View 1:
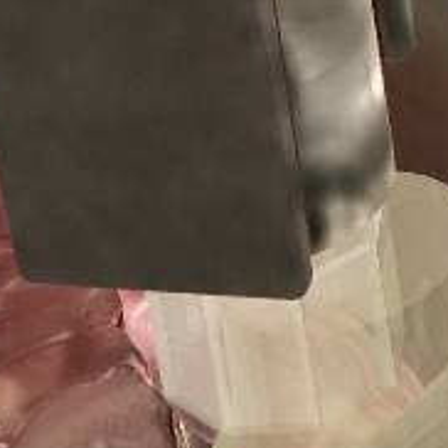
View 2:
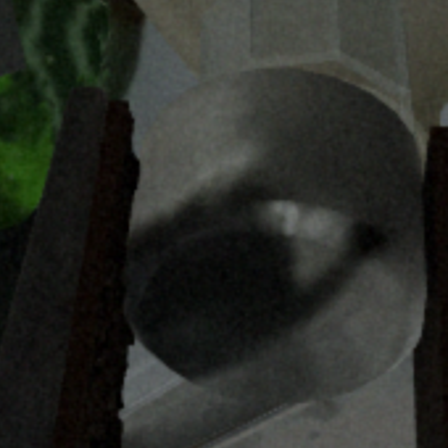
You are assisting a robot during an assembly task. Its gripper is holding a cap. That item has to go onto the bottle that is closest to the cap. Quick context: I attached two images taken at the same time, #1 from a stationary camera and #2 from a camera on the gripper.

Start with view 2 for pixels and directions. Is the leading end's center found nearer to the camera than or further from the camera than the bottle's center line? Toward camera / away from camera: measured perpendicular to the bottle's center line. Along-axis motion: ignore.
nearer
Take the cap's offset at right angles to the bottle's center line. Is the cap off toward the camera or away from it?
toward
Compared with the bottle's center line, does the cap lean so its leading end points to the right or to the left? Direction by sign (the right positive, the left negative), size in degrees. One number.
1
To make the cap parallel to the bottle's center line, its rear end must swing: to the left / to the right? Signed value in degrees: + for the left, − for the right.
-1
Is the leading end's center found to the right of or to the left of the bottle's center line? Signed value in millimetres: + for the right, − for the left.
-3
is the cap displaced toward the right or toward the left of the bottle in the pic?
toward the left
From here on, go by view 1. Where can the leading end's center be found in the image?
[238, 184]
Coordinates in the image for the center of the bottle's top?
[261, 224]
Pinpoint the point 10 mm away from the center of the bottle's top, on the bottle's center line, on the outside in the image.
[247, 136]
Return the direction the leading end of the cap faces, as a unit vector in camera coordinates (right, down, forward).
[0.14, 0.84, 0.53]
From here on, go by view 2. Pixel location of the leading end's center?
[279, 172]
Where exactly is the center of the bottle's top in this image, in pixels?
[307, 133]
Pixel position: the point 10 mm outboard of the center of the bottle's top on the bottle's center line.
[307, 200]
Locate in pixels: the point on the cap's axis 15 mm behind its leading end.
[275, 282]
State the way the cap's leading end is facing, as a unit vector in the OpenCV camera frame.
[0.07, -0.64, 0.76]
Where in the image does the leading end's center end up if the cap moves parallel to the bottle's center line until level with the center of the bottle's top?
[279, 129]
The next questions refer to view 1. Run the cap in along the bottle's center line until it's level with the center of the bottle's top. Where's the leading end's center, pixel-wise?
[247, 241]
